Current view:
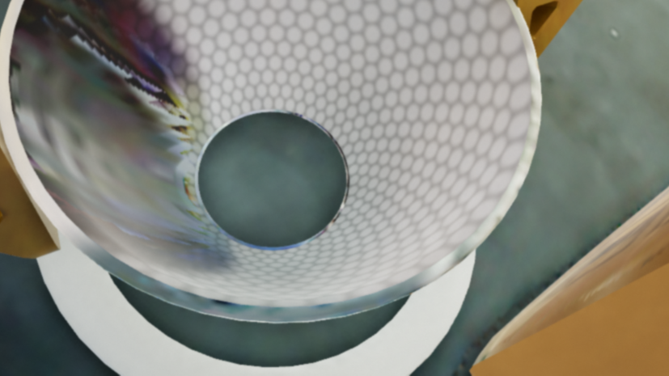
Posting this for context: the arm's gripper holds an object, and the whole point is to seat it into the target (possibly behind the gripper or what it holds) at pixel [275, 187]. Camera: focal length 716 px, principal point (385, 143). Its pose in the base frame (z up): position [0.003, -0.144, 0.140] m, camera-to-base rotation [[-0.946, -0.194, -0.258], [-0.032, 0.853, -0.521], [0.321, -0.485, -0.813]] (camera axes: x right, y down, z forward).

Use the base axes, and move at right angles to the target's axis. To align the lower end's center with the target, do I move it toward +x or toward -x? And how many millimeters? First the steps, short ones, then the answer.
Move to the right ≈ 1.2 mm, along [-0.97, 0.25, 0.00]
Move further from the camera ≈ -0.1 mm, along [-0.25, -0.97, 0.00]
x: 1.2 × -0.97 + -0.1 × -0.25 = -1.1 mm
=> 1.1 mm -x

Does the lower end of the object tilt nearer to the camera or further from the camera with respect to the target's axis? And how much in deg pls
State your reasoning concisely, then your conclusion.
If it were straight, the object would be seen about 29° from end-on
It's seen about 23° from end-on
Its upper end leans 29 - 23 = 6° nearer to the camera, so its lower end points further from the camera
=> 6° further

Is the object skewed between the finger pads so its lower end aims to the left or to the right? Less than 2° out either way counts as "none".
none

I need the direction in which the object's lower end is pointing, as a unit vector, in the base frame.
[-0.14, -0.09, -0.99]

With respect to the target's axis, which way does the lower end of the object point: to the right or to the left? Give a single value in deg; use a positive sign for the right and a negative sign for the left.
6

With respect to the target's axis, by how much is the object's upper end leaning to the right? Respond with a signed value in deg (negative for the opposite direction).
-6

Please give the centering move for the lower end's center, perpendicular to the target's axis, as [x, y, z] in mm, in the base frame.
[-1.2, 0.4, 0.0]
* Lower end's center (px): (273, 176)
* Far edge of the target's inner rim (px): (332, 59)
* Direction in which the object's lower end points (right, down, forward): [-0.18, 0.43, 0.88]
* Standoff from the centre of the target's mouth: 3.6 mm
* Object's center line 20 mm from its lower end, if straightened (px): (295, 125)
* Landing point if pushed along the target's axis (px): (270, 184)
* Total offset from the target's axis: 1.2 mm
